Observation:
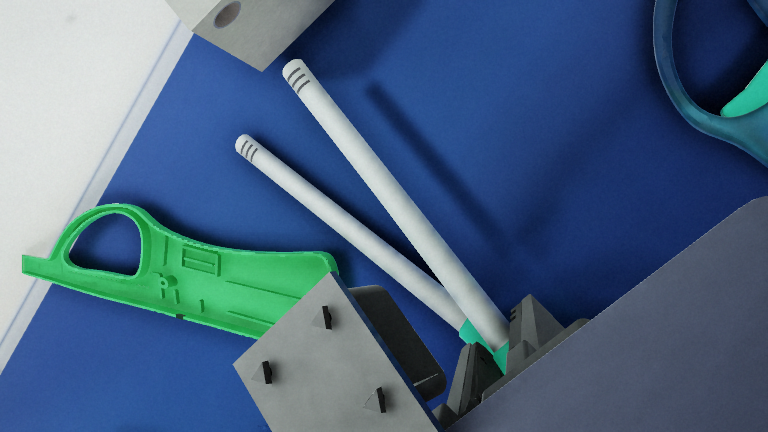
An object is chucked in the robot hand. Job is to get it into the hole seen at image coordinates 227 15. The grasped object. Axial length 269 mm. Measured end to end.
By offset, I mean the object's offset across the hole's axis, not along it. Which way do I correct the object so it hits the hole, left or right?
left
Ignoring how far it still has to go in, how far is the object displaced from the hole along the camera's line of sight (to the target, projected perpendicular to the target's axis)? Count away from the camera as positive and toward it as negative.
+19.8 mm
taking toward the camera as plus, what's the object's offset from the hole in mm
-19.8 mm
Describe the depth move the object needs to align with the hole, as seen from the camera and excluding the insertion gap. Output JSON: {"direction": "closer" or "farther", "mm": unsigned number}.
{"direction": "closer", "mm": 19.8}
